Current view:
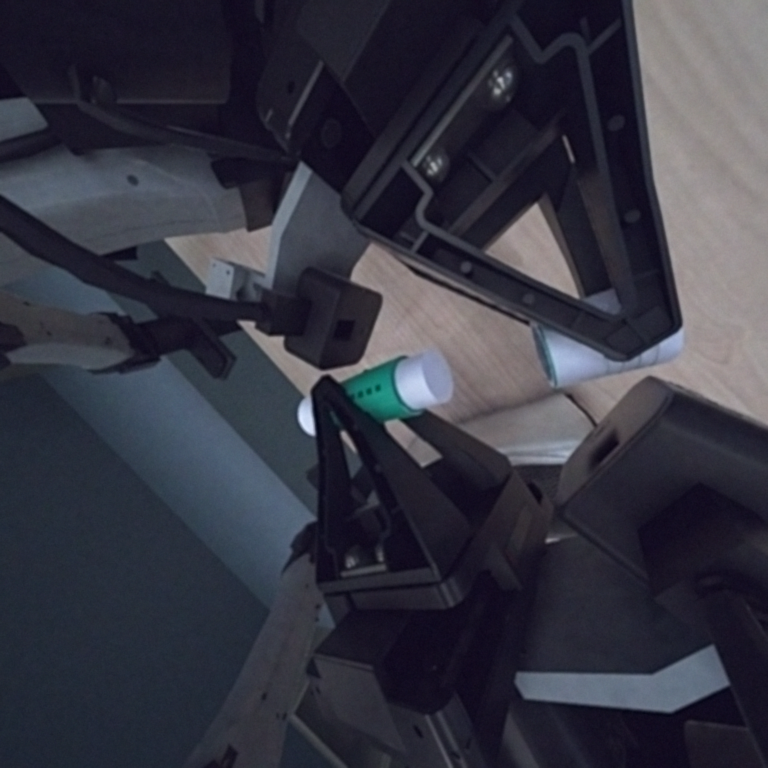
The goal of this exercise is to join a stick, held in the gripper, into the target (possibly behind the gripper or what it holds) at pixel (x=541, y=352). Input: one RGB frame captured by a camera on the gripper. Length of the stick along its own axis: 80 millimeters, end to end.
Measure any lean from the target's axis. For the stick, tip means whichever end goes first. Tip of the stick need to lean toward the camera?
No

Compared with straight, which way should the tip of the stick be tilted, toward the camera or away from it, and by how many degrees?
Away from the camera, 14.6°
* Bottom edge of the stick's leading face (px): x=447, y=401

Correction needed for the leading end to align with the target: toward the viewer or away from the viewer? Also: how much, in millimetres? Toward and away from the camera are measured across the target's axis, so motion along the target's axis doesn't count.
Unclear from this view: probably between 3.0 mm away and 15.0 mm away. I'd look again from closer, or from another side.
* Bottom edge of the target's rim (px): x=551, y=383

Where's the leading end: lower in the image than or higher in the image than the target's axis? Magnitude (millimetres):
2.7 mm higher
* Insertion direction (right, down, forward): [0.86, -0.27, -0.44]
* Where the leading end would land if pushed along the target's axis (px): x=542, y=343
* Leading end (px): x=438, y=375
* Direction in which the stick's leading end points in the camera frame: [0.72, -0.26, -0.65]
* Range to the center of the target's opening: 10.1 cm

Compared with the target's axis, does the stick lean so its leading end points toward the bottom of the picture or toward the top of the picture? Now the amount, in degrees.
1.1° up
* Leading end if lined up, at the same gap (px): x=446, y=380
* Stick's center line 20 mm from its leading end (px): x=396, y=388
